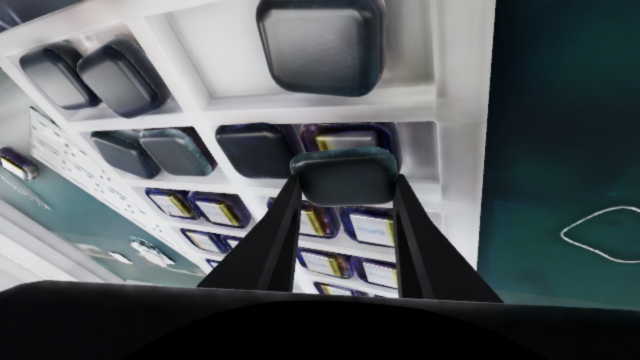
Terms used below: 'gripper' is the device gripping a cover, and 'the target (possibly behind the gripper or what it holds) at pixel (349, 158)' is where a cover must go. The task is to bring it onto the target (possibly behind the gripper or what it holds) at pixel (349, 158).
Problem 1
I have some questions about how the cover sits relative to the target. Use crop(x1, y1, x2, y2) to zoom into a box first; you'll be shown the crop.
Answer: crop(280, 90, 430, 240)
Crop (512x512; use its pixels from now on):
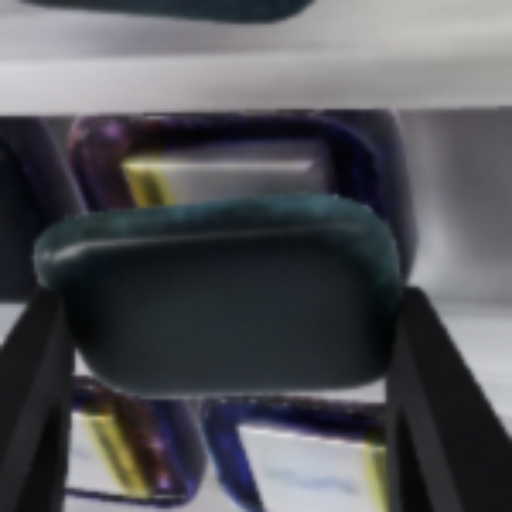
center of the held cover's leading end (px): (223, 302)
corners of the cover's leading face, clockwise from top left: (11, 219), (387, 183), (414, 377), (101, 390)
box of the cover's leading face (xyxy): [11, 183, 414, 390]
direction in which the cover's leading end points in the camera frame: [0.13, -0.79, 0.60]
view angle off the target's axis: 46°
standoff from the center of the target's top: 12.6 mm
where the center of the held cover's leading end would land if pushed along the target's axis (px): (250, 238)

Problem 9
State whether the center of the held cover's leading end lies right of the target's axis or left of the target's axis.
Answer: right

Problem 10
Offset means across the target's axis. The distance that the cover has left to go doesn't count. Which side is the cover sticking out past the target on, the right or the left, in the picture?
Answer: right

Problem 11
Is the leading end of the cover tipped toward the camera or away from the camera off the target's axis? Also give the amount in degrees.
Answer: toward, 1°

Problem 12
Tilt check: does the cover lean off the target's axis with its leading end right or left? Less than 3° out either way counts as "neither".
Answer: left

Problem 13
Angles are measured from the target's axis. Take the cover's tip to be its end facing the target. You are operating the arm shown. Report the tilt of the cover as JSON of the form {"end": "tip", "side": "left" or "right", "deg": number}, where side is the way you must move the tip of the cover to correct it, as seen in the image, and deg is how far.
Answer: {"end": "tip", "side": "right", "deg": 13}

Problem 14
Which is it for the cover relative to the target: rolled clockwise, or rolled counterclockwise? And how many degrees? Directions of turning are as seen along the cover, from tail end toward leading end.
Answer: clockwise, 3°

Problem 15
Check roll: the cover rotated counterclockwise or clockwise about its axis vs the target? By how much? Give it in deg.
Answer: clockwise, 3°

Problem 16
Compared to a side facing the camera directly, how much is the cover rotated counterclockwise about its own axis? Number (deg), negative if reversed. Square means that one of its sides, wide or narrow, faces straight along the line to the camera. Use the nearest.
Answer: 16
